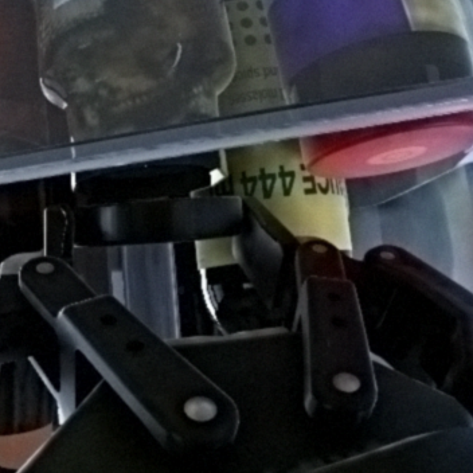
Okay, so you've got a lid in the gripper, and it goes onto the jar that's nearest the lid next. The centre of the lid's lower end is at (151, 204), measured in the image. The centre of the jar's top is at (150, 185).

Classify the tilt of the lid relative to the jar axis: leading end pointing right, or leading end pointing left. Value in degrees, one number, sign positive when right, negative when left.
+1
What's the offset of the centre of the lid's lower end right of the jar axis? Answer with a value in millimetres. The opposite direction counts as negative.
-0.1
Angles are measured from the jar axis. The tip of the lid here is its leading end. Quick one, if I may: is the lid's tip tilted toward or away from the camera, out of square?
Toward
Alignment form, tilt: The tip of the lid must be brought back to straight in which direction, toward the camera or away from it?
The tip must be brought back 8° away from the camera.
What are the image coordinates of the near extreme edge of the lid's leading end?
(150, 200)
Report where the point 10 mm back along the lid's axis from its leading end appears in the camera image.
(153, 235)
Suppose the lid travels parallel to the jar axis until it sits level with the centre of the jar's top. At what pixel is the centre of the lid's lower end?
(149, 184)
